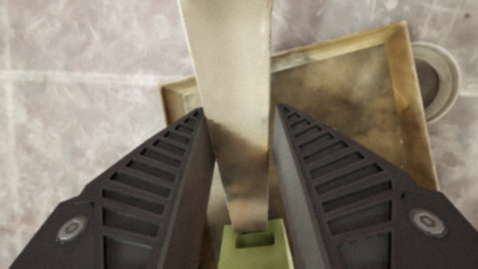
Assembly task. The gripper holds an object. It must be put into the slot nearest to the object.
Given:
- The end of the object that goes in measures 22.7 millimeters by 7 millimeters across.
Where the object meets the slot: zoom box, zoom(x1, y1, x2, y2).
zoom(170, 80, 340, 250)
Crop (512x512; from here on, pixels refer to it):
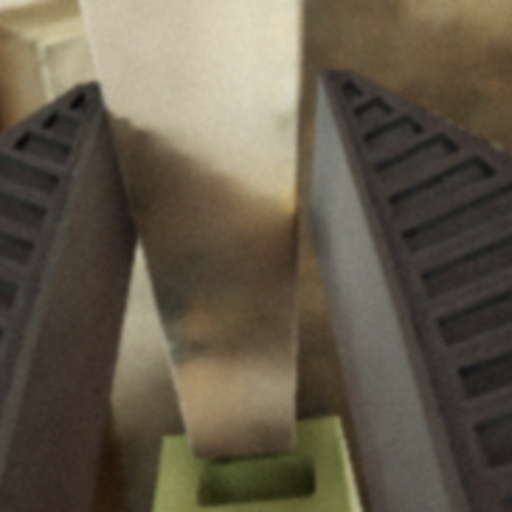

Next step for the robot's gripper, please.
Tilt the object's tail end 7° to the left and 12° further from the camera, pivoting on its leading end. Turn it 3° clockwise, as seen from its tail end. Move the object 9 mm nearer to the camera. Then push it straight in.

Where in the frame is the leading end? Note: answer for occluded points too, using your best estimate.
(243, 441)

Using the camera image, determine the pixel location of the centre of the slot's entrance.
(255, 480)

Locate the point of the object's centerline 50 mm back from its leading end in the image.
(227, 291)

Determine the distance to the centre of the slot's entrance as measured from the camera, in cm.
13.8 cm

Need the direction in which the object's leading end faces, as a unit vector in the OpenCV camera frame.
[0.09, 0.79, 0.61]

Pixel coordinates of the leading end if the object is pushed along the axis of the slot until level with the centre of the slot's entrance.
(244, 446)
